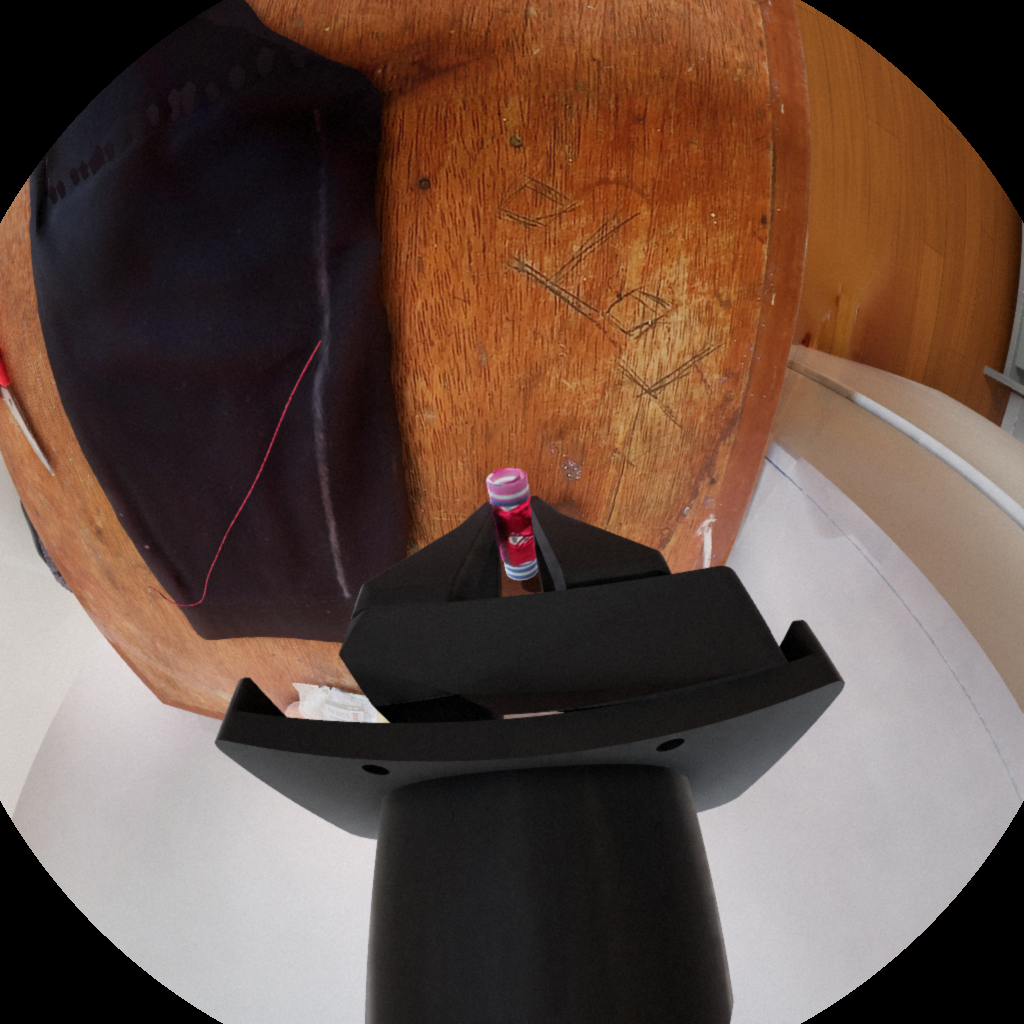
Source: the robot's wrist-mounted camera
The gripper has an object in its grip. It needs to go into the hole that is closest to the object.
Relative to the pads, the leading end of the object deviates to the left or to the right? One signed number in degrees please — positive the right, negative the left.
1
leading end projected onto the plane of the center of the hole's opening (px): (524, 585)
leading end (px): (522, 570)
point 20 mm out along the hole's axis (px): (533, 545)
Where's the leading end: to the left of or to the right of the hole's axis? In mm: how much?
left, 5.8 mm
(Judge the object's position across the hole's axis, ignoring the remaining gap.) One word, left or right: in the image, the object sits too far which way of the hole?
left
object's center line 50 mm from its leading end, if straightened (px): (503, 461)
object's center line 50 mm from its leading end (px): (506, 476)
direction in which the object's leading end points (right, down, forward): [0.12, 0.70, 0.70]
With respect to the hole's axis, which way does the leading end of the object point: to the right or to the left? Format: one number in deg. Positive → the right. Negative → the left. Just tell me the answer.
0
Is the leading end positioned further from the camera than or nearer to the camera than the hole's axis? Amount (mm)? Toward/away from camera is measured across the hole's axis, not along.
nearer, 0.6 mm
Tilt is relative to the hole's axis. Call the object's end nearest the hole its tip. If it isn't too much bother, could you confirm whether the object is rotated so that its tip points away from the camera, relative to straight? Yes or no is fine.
Yes
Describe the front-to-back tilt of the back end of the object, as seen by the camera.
Leaning toward the camera
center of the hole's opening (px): (538, 581)
